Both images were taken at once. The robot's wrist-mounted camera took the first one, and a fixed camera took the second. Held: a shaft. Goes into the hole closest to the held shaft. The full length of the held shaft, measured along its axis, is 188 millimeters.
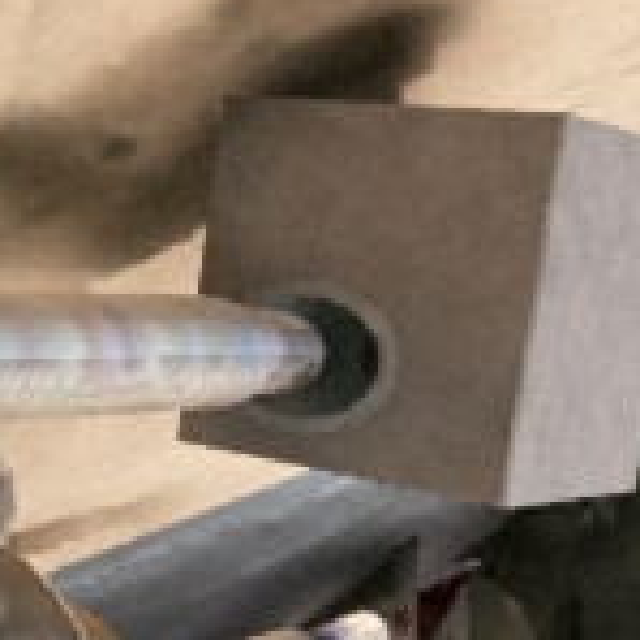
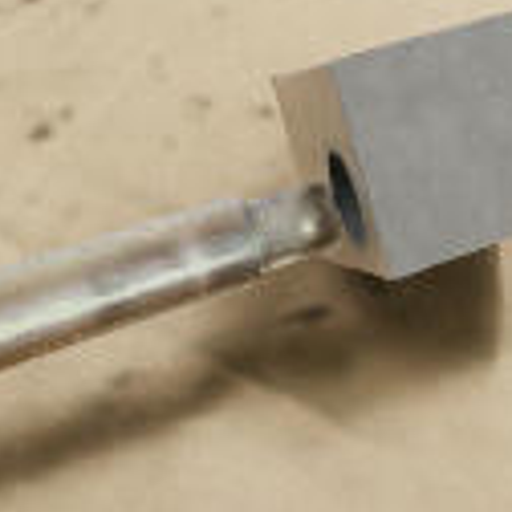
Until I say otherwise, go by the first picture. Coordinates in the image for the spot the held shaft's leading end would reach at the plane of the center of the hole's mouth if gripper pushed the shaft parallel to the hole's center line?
[287, 351]

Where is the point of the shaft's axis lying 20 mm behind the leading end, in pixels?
[184, 353]

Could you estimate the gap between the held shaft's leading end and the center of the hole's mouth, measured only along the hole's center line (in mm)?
3.6

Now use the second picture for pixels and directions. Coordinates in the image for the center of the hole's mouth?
[346, 198]

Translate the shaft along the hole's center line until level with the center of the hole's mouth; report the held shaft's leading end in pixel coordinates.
[348, 207]

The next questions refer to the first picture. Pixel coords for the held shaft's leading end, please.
[272, 350]

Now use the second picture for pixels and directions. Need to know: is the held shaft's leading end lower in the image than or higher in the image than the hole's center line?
lower

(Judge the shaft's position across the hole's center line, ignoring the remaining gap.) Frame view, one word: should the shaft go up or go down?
up

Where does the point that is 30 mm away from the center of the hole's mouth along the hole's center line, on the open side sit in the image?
[192, 249]

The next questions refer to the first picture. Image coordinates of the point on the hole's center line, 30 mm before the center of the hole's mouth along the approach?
[165, 354]

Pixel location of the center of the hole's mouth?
[301, 357]

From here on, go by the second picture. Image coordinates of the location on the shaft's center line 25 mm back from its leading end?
[202, 254]

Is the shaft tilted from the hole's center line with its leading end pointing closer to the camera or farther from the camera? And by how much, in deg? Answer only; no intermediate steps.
1 deg farther

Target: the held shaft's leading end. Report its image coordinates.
[330, 213]

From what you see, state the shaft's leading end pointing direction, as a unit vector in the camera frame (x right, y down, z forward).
[0.89, -0.29, 0.35]

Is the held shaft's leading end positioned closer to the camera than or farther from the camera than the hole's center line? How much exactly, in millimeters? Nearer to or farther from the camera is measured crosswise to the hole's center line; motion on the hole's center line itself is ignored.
0.7 mm farther
